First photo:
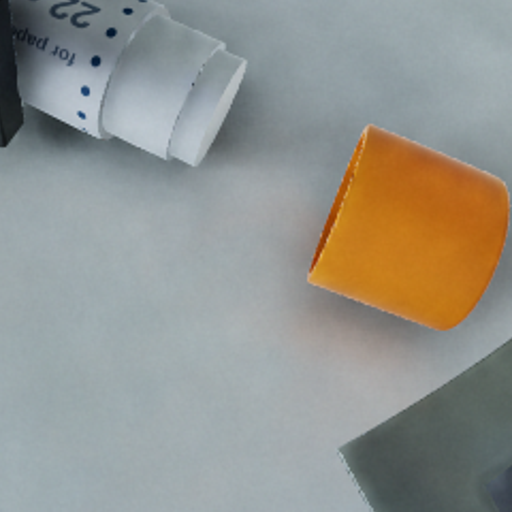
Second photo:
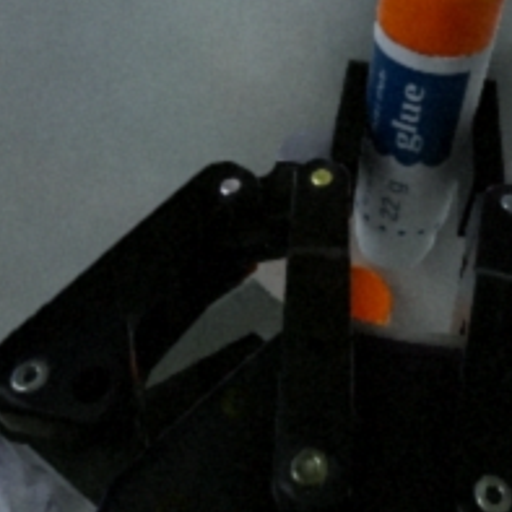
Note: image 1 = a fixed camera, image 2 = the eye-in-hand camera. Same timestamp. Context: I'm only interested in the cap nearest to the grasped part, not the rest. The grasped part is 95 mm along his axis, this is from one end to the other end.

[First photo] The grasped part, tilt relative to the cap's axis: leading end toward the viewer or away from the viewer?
away
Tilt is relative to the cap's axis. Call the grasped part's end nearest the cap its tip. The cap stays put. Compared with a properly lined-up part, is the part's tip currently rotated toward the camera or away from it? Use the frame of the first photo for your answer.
The tip is rotated 7° away from the camera.
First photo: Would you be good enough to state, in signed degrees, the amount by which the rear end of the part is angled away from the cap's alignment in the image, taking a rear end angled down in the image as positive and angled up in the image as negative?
-5°
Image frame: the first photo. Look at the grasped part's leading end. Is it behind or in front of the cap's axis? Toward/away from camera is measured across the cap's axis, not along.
behind
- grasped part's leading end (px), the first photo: (220, 113)
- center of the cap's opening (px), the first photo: (337, 202)
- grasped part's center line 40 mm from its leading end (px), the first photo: (39, 30)
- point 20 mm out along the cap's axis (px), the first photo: (223, 158)
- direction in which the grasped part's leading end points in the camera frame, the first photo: [0.90, 0.43, 0.05]
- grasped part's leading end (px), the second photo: (392, 240)
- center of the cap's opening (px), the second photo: (349, 296)
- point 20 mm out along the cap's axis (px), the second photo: (356, 251)
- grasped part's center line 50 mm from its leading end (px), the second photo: (417, 118)
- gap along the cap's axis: 0.025 m
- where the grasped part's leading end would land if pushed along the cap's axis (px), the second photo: (382, 296)
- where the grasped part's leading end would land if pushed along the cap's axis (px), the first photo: (350, 162)
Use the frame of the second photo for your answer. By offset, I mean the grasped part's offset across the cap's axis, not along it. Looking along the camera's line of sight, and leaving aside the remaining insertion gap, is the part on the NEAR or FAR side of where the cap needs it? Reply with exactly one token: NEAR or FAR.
FAR
